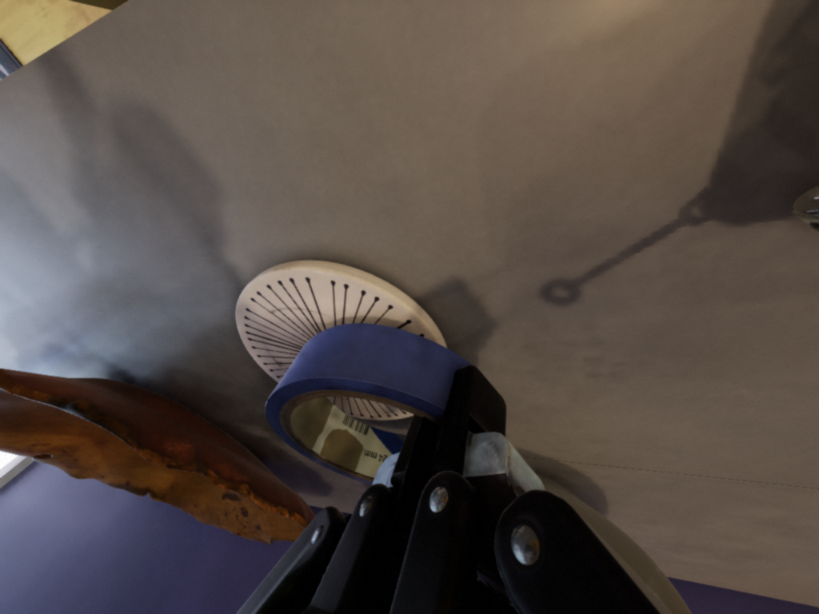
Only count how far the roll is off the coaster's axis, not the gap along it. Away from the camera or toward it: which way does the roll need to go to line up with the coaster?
toward
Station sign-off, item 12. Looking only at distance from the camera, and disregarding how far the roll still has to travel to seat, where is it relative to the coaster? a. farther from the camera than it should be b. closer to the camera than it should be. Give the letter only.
a
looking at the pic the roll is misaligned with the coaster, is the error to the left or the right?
to the right
